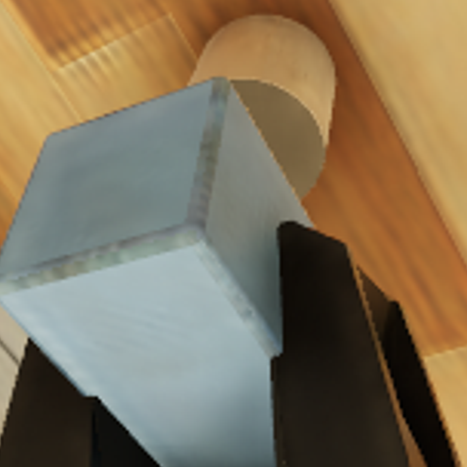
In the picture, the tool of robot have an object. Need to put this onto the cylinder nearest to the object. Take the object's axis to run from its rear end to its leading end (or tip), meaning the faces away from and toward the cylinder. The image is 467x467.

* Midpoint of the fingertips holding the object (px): (213, 278)
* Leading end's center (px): (232, 253)
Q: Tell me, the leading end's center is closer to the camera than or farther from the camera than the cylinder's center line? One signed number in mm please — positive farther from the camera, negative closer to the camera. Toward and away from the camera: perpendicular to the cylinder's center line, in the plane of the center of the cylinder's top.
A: -3
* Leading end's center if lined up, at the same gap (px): (213, 262)
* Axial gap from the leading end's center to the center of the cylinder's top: 33 mm
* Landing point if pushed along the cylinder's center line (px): (261, 141)
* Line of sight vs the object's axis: 47 degrees
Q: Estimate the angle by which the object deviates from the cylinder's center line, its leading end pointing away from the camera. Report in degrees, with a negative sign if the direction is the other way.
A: -8
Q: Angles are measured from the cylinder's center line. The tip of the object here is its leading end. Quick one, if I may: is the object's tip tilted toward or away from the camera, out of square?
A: Toward
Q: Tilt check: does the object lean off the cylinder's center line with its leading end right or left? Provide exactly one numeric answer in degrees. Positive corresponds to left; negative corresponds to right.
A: +5
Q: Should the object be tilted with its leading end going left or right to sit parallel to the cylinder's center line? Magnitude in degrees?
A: Right, 5 degrees
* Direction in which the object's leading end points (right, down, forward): [0.14, -0.66, 0.74]
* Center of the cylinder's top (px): (246, 149)
